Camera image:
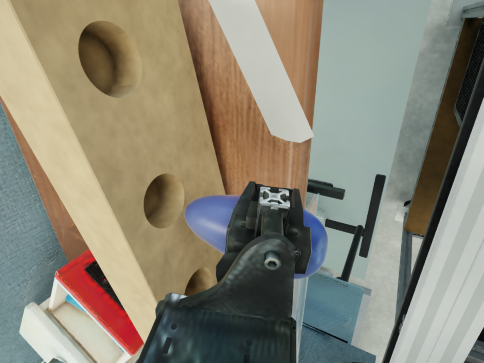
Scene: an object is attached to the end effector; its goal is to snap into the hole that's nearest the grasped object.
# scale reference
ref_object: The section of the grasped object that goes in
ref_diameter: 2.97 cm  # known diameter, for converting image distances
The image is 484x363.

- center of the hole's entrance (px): (165, 201)
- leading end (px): (186, 210)
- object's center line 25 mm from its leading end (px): (225, 222)
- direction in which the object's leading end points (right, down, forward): [-0.92, -0.23, 0.31]
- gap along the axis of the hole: 14.9 mm
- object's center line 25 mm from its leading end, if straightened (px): (222, 216)
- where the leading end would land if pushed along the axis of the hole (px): (167, 206)

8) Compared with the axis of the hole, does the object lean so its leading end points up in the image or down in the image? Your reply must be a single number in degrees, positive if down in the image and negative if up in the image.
-6

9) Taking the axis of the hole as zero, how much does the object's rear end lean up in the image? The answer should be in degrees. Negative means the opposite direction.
-6

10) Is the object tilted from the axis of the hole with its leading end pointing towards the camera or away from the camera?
towards

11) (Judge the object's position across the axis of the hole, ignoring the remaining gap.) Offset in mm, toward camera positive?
-2.5 mm

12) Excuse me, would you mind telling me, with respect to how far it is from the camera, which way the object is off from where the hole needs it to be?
Too far from the camera
